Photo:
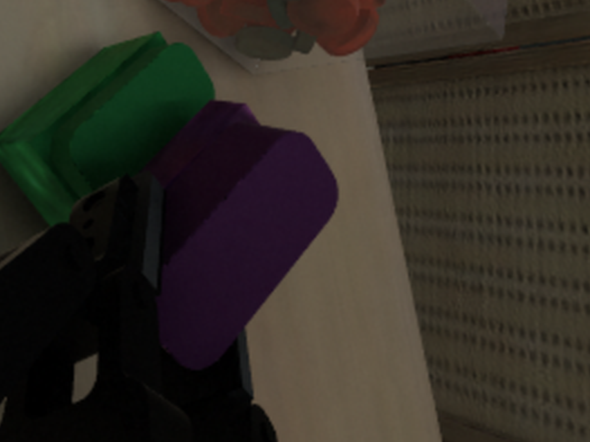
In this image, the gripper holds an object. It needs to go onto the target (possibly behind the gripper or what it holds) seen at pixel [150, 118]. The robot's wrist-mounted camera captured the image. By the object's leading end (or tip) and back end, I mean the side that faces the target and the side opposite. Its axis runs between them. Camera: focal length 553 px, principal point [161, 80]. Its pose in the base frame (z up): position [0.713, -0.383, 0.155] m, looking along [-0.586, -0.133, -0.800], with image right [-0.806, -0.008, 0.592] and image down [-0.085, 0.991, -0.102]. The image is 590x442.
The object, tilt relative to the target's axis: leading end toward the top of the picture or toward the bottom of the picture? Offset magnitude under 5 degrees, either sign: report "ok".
up

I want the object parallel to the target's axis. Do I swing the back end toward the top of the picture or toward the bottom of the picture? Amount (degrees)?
up, 9 degrees

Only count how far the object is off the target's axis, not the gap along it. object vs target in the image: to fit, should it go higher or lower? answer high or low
high

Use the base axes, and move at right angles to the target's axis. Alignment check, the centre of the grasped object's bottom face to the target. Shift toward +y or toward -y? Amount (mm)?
-y, 26.4 mm

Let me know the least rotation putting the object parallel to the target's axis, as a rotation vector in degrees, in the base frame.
[9, -7, 0]

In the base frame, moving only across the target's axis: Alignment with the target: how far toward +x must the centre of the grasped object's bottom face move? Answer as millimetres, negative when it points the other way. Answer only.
1.6

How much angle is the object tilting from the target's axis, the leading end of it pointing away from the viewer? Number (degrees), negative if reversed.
7

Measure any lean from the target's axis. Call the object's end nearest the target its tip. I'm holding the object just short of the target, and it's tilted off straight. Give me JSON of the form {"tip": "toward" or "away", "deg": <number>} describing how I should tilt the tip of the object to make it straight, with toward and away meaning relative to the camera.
{"tip": "toward", "deg": 7}

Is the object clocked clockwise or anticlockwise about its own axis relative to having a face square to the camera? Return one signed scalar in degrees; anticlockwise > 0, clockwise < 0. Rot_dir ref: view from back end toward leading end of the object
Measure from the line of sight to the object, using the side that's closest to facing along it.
-22

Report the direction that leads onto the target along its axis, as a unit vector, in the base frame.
[0.00, 0.00, -1.00]

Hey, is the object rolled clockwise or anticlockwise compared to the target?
anticlockwise

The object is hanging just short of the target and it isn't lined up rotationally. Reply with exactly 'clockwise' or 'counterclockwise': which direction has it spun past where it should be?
counterclockwise

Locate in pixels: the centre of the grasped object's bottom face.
[169, 205]

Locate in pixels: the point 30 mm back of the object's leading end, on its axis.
[228, 234]

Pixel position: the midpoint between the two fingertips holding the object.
[163, 257]

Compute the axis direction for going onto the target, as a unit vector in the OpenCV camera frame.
[-0.59, 0.10, 0.80]

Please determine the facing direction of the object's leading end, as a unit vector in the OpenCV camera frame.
[-0.48, -0.04, 0.88]

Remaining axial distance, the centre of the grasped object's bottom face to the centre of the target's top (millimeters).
8.1 mm

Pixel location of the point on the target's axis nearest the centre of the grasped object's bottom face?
[165, 117]

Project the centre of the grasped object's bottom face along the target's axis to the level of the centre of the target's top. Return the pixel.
[153, 203]

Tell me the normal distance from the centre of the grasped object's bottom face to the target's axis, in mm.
26.4 mm
